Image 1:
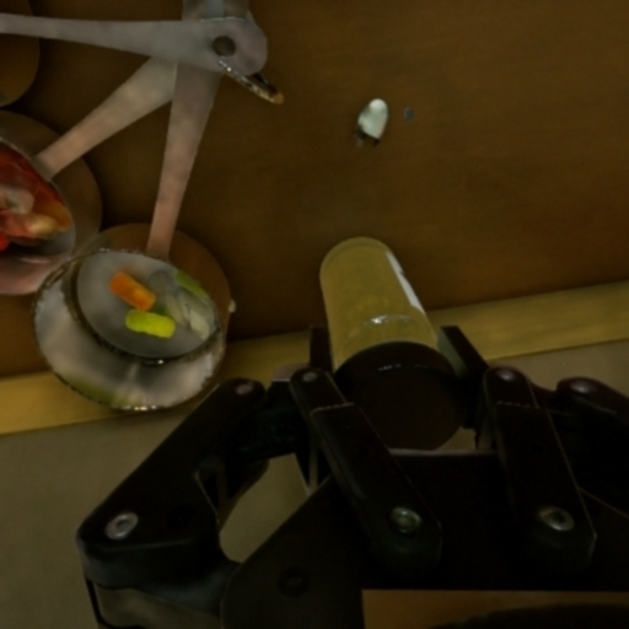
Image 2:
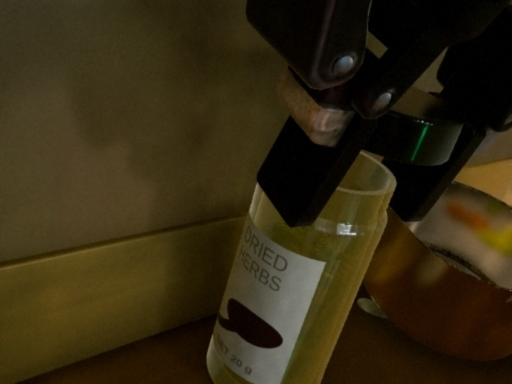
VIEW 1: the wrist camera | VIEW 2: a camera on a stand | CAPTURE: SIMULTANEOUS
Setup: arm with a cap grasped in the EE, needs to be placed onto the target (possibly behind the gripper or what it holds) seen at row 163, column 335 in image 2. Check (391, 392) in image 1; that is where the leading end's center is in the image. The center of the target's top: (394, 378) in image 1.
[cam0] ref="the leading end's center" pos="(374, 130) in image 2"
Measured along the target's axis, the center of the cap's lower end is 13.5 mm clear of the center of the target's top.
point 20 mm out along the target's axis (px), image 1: (408, 417)
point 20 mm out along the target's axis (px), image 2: (356, 101)
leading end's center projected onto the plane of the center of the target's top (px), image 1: (383, 366)

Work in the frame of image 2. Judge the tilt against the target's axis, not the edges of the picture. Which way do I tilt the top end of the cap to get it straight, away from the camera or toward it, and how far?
Toward the camera, 2 degrees

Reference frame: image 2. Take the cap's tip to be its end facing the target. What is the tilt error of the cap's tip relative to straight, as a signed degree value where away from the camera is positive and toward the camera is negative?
-2°
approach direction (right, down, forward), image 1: [-0.08, -0.54, 0.84]
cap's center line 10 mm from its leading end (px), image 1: (397, 413)
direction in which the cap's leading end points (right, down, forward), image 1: [-0.04, -0.55, 0.83]
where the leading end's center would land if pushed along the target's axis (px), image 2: (359, 171)

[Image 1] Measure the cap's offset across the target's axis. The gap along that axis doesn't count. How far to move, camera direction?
7 mm away from the camera.
